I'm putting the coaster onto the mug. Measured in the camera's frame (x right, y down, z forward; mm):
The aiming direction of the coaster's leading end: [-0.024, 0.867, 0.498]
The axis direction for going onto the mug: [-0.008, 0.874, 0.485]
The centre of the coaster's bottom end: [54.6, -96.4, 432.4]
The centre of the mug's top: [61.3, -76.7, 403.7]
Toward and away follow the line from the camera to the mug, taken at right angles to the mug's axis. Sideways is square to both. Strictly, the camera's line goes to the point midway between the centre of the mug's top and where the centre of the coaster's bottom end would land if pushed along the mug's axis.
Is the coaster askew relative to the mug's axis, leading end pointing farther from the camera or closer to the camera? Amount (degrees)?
farther, 0.7 deg

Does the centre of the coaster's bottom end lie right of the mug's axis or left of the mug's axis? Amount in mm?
left, 11.7 mm

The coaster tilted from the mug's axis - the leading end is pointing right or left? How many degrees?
left, 1.0 deg

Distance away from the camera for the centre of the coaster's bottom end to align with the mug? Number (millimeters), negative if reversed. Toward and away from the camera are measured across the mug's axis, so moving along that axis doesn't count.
-33.3
